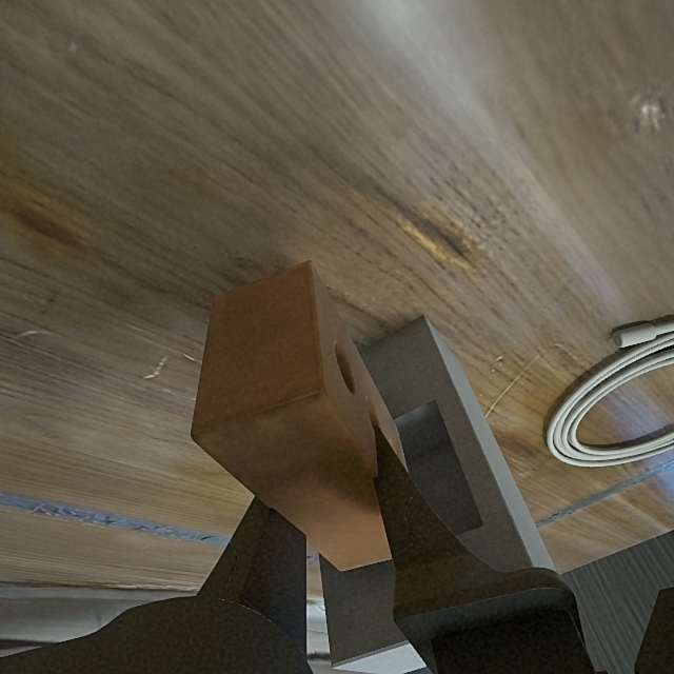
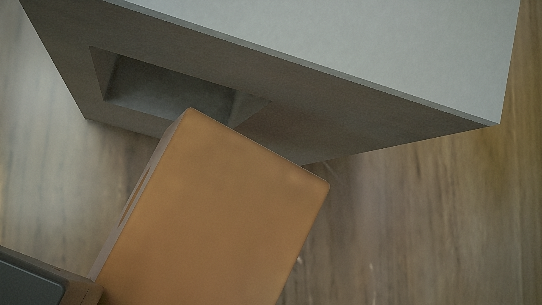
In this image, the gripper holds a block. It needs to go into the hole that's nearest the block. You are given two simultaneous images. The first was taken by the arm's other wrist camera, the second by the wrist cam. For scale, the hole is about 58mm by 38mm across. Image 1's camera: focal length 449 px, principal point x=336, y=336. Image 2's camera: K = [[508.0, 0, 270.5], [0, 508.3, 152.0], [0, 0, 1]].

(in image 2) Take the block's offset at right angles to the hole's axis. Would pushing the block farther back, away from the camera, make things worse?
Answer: No
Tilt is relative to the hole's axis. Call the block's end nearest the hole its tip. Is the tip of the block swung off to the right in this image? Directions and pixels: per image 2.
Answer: Yes.
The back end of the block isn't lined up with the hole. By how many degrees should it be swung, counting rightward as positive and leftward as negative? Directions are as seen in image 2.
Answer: +13°
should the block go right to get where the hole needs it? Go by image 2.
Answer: no
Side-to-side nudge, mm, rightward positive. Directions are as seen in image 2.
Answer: -18 mm
